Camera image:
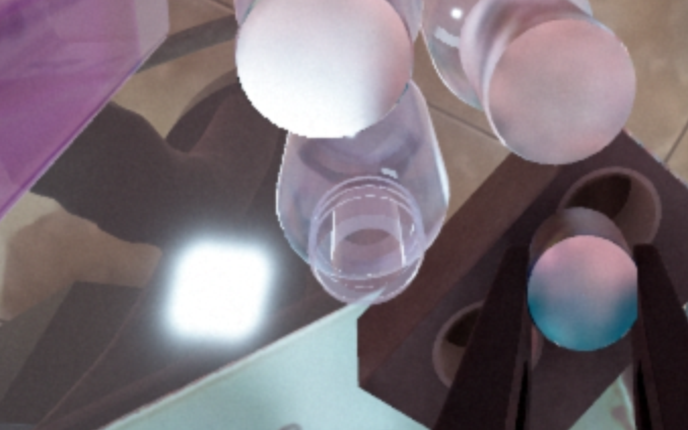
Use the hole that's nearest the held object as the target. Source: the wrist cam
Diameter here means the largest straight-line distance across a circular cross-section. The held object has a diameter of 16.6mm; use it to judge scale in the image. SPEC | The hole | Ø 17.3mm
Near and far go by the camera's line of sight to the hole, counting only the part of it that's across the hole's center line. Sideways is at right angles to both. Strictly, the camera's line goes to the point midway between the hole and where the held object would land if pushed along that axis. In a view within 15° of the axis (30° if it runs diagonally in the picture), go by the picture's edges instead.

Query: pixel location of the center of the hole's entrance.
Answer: (608, 219)

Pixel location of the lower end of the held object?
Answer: (577, 256)

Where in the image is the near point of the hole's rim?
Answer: (586, 181)

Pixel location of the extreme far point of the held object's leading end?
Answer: (602, 299)

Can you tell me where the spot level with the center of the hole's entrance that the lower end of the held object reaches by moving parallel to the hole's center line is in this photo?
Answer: (571, 244)

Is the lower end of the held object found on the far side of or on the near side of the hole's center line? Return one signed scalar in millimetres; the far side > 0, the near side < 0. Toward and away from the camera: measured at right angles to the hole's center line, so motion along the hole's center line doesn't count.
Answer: 0.2

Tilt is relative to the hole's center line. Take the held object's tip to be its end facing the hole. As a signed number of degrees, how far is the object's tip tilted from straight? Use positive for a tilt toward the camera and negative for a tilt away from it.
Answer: -20°

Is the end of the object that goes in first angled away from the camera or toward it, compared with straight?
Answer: away

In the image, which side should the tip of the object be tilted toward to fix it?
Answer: Left

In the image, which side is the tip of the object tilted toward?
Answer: Right
